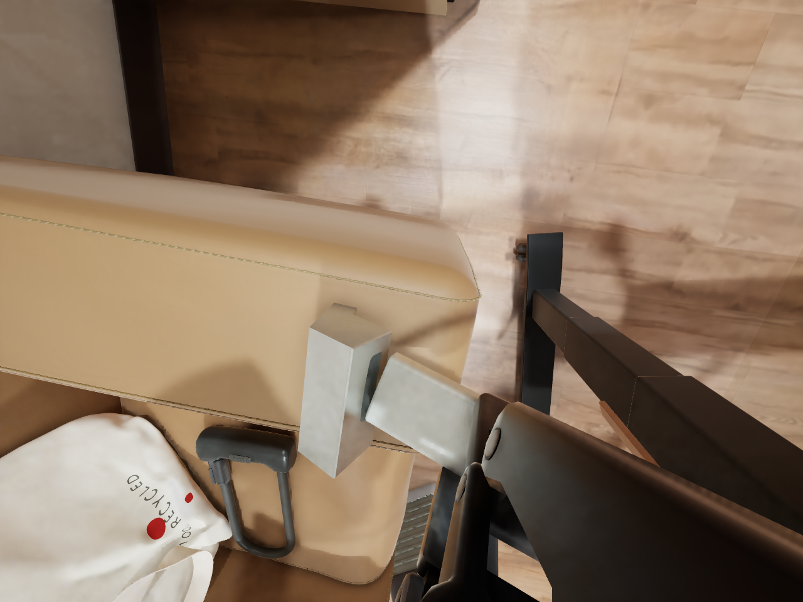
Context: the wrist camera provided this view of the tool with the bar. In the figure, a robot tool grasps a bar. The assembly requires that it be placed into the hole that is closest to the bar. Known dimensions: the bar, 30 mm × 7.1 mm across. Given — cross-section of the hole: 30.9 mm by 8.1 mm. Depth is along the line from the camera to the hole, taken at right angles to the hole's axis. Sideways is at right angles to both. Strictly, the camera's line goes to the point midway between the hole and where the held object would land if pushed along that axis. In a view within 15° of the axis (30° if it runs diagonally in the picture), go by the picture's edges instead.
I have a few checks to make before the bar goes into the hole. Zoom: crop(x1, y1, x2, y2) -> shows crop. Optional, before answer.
crop(340, 300, 510, 470)
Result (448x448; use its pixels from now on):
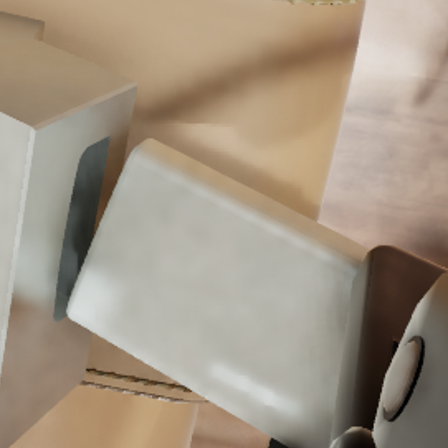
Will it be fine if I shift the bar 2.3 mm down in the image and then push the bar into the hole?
Not yet. Tilt the bar's rear end 15 degrees towards the camera, pivoting on its leading end. Turn it 10 degrees counterclockwise, as seen from its rear end. Then make that move, and slide it straight in.
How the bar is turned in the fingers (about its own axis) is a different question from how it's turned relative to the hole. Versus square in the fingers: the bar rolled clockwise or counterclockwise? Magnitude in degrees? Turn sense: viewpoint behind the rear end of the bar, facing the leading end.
clockwise, 8 degrees
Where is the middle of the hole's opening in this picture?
(79, 233)
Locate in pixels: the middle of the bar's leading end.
(101, 227)
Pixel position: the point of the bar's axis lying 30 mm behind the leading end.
(284, 327)
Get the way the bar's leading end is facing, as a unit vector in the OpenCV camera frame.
[-0.88, -0.41, 0.24]
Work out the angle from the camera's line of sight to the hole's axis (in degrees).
64 degrees
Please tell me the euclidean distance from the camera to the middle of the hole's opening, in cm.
12.7 cm
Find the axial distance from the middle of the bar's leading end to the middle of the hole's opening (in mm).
3.0 mm
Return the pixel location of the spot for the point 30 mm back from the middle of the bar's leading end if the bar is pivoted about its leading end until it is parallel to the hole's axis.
(281, 323)
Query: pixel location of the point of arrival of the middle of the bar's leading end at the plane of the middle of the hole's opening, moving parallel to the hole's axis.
(85, 218)
